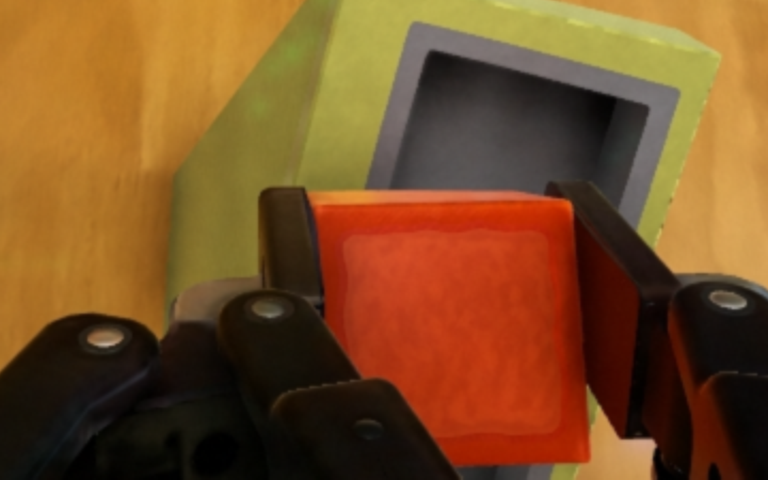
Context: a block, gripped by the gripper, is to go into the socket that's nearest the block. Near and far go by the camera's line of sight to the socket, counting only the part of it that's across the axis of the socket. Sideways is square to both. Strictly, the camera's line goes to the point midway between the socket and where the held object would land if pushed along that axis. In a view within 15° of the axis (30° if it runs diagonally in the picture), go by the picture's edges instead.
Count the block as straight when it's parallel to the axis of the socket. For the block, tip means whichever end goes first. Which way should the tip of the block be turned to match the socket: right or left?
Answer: Right
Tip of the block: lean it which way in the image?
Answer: Right
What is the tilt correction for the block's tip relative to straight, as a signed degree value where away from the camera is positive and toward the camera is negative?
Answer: -15.4°
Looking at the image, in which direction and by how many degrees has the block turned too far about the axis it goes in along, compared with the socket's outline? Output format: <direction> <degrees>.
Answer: counterclockwise 14.7
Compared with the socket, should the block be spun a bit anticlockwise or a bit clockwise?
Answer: clockwise
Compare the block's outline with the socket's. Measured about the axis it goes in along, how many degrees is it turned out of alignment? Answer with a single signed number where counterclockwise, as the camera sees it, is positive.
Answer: +14.7 degrees
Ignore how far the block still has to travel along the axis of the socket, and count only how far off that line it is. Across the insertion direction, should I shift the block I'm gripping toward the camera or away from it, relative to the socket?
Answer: I should shift it toward the camera.
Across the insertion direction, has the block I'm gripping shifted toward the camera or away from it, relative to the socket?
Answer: It has shifted away from the camera.
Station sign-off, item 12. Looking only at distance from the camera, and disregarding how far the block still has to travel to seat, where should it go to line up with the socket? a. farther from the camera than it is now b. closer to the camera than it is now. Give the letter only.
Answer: b
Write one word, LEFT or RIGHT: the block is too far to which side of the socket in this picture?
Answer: LEFT
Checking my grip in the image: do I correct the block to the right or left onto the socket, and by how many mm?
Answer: Right, 23 mm
